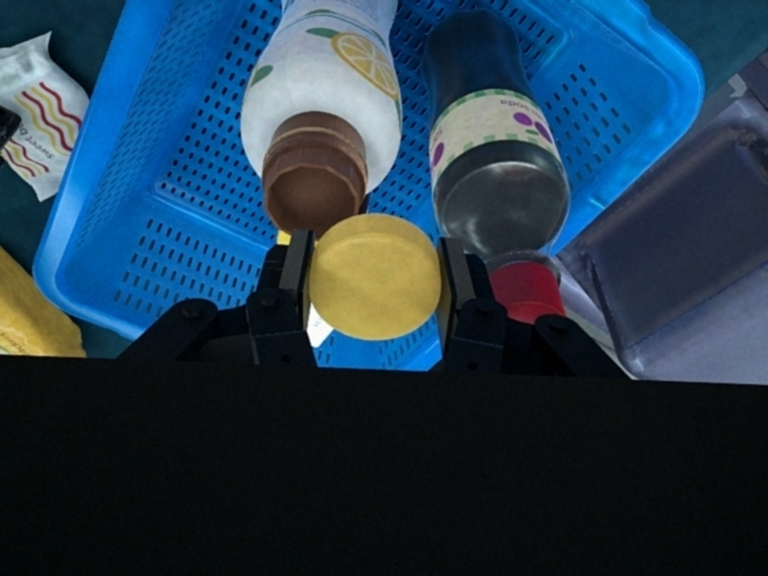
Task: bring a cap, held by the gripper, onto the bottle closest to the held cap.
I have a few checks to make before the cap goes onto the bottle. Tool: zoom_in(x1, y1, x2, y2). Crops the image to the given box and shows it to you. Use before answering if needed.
zoom_in(190, 70, 560, 440)
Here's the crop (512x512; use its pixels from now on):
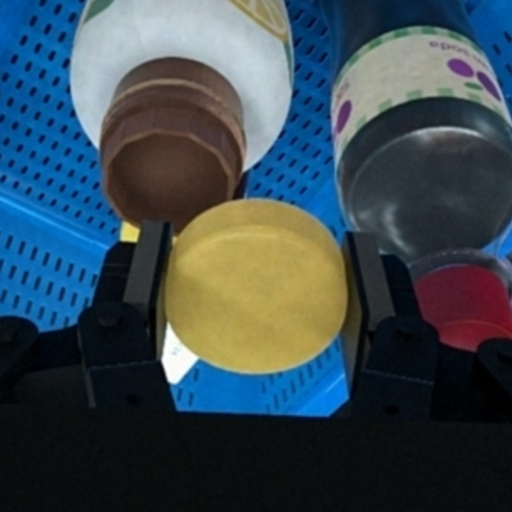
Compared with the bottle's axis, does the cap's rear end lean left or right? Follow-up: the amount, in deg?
0.6° left
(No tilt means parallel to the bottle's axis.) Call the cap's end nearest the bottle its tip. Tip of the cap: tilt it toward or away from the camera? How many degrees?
Toward, 6.8°
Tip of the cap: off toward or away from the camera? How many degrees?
Away, 6.8°
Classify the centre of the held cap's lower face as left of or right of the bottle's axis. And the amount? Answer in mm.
22.9 mm right
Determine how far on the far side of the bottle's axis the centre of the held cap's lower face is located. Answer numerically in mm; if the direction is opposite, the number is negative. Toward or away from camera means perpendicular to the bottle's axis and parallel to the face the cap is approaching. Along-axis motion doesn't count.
-2.6
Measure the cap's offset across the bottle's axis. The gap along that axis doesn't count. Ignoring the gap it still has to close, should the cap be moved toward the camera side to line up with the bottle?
No
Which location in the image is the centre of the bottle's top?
[168, 185]
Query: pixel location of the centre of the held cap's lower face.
[256, 271]
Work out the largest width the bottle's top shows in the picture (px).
134
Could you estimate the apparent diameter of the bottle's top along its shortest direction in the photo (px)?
107
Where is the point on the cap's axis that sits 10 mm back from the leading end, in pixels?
[255, 297]
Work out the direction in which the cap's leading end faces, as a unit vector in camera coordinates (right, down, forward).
[0.00, -0.60, 0.80]
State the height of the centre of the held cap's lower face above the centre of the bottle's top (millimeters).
33.3
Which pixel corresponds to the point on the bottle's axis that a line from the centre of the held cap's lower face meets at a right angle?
[156, 272]
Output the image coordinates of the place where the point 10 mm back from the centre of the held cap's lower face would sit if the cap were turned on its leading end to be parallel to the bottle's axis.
[255, 302]
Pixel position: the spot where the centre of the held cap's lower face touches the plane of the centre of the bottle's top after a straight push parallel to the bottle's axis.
[257, 185]
